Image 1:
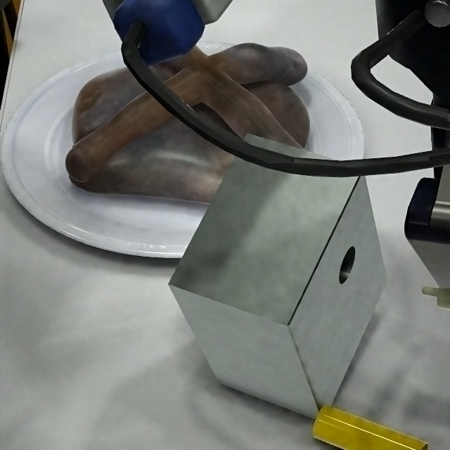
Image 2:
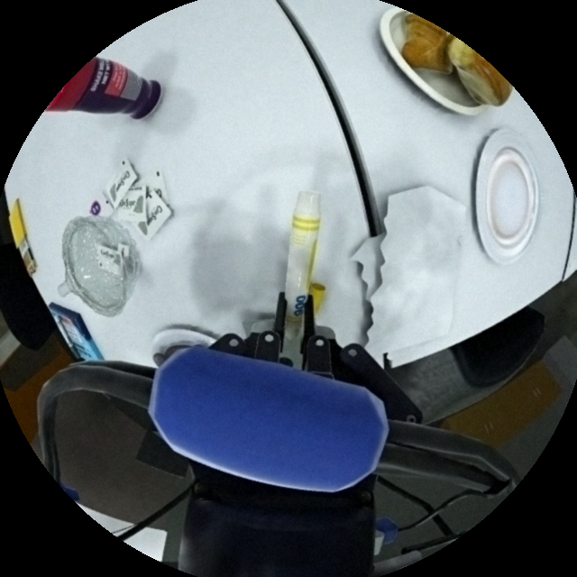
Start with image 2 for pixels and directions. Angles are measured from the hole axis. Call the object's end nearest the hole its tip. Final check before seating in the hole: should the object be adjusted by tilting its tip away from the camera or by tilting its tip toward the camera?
It should be adjusted by tilting its tip 6° toward the camera.

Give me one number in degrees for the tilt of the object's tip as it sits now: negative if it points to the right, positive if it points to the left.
-4°
